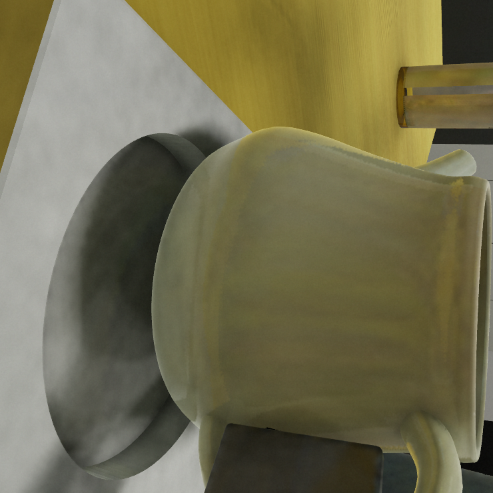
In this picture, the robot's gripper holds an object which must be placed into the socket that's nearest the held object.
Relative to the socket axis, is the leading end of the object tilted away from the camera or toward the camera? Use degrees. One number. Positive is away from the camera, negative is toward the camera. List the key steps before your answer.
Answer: If it were straight, the object would be seen about 63° from end-on
It's seen about 62° from end-on
Its tail end leans 63 - 62 = 1° toward the camera, so its leading end points away from the camera
Final answer: 1
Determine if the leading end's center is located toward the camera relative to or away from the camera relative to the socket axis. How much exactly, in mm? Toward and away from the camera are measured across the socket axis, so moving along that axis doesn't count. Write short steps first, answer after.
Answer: Leading end at [213, 275], socket at [162, 296]
Gap along the axis ≈ 2.7 mm
Pushed straight in, it lands at [205, 273]
Its miss has a component of 38.7 px away from the camera
Scale that way ≈ 1.79 px/mm
Offset = 38.7 / 1.79 = 21.6 mm
Final answer: 21.6 mm away
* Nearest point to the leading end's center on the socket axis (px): [171, 298]
